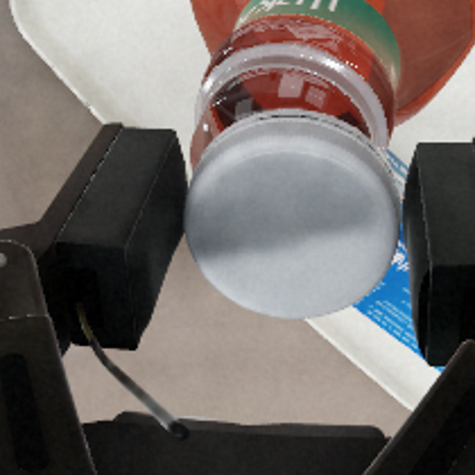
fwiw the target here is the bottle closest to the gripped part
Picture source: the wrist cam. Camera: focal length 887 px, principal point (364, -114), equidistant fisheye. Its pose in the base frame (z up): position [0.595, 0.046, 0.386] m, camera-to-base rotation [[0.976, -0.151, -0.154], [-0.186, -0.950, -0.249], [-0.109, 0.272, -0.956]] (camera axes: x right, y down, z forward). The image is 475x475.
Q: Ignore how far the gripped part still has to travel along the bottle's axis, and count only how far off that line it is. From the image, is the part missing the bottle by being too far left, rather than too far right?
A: No
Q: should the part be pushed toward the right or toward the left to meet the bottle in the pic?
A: toward the left
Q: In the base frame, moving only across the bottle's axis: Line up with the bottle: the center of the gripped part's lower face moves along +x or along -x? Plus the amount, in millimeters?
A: -x, 4 mm
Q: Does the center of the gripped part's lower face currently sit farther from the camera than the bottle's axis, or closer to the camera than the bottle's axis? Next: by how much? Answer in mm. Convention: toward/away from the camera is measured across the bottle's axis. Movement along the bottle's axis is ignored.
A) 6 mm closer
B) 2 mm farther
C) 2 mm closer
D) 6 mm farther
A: B
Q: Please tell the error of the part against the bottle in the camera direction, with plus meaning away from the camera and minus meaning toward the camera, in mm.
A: +2 mm
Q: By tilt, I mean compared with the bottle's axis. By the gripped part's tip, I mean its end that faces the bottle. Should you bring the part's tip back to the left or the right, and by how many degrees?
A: The right, 3°
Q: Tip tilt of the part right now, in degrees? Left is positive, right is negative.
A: +3°
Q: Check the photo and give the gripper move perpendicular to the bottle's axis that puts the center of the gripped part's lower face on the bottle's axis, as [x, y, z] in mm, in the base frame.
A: [-3.9, 4.4, 0.0]
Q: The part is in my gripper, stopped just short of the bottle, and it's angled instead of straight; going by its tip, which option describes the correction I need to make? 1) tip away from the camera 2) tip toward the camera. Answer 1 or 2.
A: 2
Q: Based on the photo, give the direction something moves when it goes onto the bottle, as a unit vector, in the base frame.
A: [0.00, 0.00, -1.00]
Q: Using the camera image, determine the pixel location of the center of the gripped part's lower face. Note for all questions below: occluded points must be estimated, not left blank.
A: (294, 205)
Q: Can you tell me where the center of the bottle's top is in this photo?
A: (276, 169)
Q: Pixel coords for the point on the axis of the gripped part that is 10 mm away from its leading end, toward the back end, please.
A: (290, 230)
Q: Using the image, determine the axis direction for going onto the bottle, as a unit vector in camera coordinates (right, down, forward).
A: [0.11, -0.27, 0.96]
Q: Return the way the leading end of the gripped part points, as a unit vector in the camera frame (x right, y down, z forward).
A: [0.00, -0.12, 0.99]
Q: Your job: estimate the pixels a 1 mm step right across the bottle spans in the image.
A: 5.1
